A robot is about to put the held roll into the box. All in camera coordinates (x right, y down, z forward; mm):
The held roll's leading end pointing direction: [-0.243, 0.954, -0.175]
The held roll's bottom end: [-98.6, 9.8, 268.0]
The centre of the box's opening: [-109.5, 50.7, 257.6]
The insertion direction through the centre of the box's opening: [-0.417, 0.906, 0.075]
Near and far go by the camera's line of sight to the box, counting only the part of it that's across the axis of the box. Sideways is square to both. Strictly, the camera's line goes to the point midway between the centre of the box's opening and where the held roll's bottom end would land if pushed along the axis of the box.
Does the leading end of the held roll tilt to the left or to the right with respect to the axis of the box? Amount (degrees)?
Right, 5°

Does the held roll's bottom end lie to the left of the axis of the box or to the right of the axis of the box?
Left

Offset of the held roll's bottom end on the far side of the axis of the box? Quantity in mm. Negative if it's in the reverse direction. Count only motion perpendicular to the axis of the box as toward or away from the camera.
15.1

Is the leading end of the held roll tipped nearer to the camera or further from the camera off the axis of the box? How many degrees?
Nearer, 17°
